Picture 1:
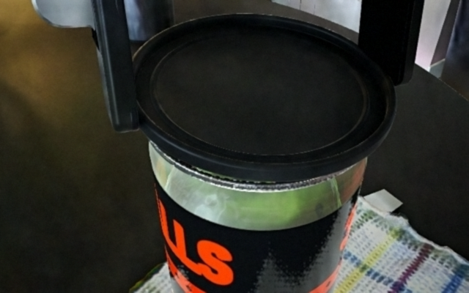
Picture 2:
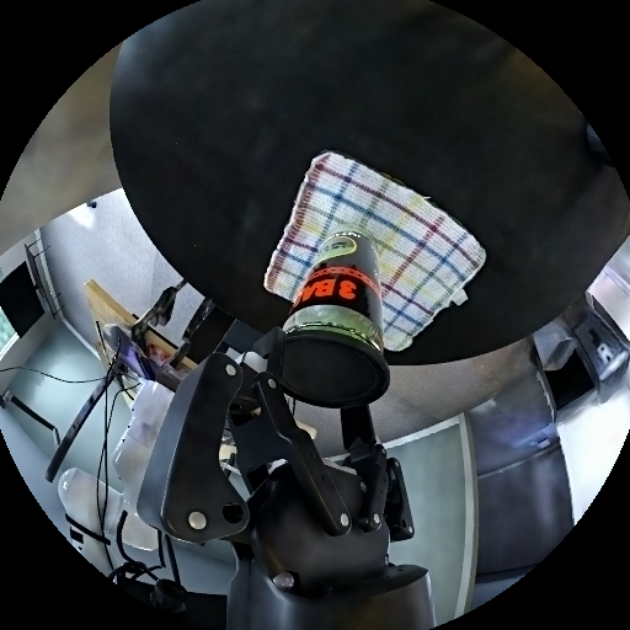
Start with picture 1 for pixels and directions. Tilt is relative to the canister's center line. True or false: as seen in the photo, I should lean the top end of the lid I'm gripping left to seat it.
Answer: True
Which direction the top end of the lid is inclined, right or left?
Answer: It is inclined to the right.
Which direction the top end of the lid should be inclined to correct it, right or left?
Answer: It should be inclined to the left.
